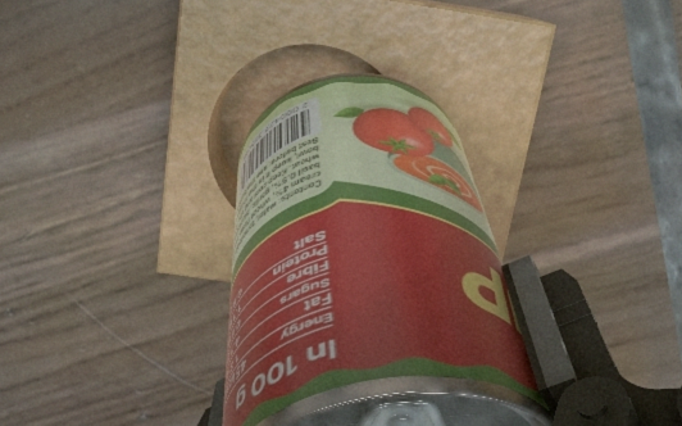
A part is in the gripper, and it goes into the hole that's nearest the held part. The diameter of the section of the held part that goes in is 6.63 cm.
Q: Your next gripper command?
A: Swing the part's tail end 4.5 deg left and 23.3 deg toward the top of the picture, pivoting on its leading end. Move the part 13.3 mm left and 0.9 mm toward the bottom of the picture. Then slide it straight in.
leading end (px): (350, 161)
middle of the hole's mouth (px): (310, 146)
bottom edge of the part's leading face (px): (347, 237)
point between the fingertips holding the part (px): (385, 343)
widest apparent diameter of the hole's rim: 204 px
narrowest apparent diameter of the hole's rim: 196 px
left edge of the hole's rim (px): (207, 147)
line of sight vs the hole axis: 14.4 deg
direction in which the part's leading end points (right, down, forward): [-0.10, -0.63, 0.77]

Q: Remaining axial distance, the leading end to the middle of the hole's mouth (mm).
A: Can't tell exactly from nearly end-on: about 9 to 34 mm. A look from the side would help.
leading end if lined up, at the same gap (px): (306, 164)
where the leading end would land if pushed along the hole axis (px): (350, 144)
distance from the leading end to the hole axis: 13.3 mm
